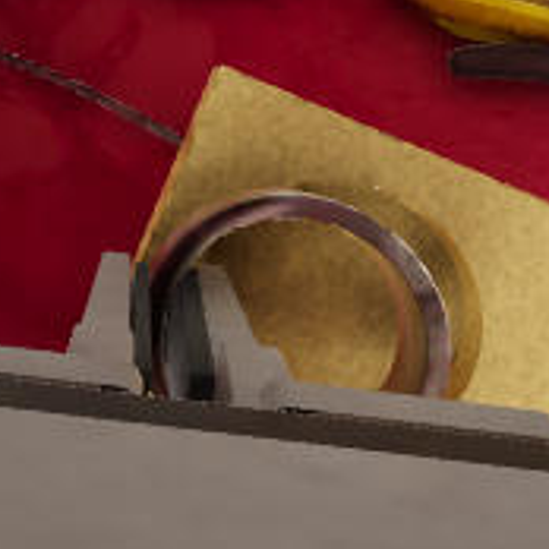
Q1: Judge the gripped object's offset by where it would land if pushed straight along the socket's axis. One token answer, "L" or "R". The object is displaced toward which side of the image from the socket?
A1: L

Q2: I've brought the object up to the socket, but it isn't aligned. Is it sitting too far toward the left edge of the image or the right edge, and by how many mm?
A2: The left edge, 9.8 mm
